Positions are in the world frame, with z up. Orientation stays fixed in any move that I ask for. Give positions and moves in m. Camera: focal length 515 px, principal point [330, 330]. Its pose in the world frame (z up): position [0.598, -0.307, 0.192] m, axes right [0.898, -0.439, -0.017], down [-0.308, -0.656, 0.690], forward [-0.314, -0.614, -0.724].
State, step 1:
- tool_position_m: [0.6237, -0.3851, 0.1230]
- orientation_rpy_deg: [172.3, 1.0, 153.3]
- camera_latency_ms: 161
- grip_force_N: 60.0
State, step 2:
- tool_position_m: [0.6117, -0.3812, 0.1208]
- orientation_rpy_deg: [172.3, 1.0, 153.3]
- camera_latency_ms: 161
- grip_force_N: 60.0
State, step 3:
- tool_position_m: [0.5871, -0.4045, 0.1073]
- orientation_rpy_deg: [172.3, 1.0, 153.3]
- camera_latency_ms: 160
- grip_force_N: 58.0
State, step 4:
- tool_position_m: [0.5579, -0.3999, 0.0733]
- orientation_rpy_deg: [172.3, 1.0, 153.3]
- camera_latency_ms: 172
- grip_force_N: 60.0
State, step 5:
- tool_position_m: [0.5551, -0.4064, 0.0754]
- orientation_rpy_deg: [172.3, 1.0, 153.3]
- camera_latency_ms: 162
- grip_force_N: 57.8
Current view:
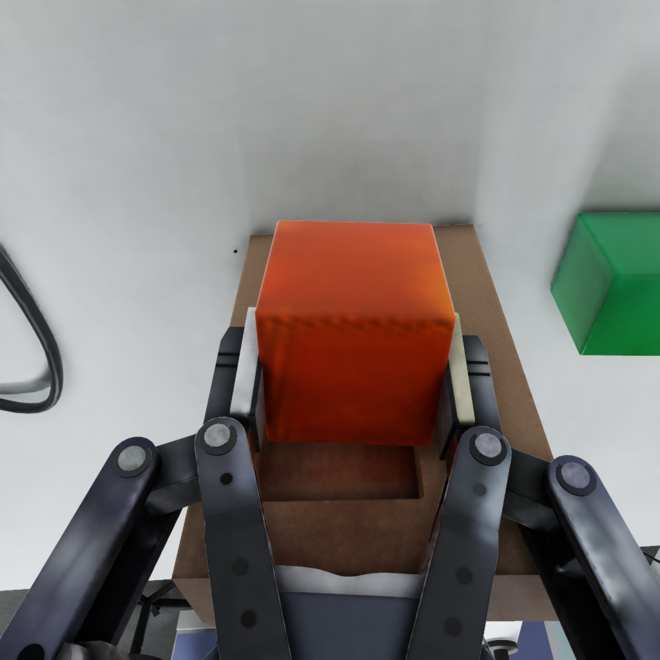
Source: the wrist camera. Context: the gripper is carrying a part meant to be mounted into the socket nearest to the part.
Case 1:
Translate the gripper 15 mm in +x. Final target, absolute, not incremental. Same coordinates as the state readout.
[0.5701, -0.4064, 0.0754]

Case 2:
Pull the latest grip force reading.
57.8 N
